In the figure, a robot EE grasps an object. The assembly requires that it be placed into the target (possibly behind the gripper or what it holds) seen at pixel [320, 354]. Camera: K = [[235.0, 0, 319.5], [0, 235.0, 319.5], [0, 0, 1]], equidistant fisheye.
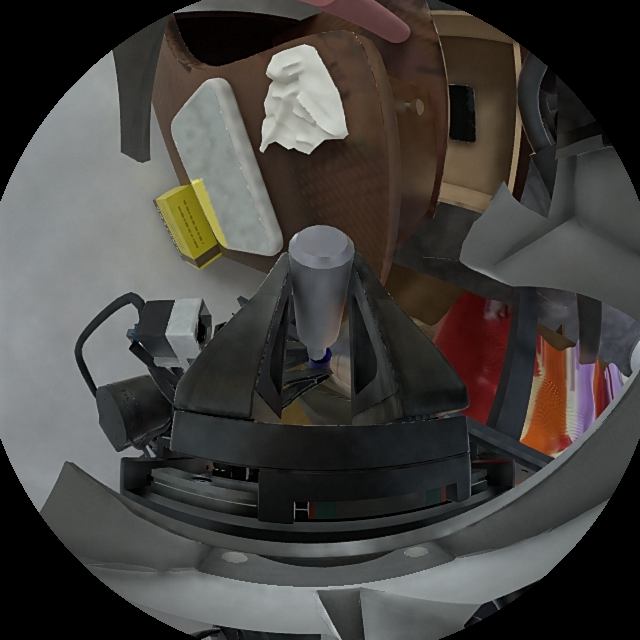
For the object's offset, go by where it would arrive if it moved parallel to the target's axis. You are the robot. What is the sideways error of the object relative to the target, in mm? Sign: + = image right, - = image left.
-3.3 mm
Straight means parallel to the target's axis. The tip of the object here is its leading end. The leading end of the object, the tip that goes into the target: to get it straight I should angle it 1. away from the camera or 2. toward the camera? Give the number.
2
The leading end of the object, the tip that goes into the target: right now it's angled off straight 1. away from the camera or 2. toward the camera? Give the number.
1
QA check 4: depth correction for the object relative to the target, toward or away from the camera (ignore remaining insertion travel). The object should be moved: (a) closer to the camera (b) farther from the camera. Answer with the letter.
b
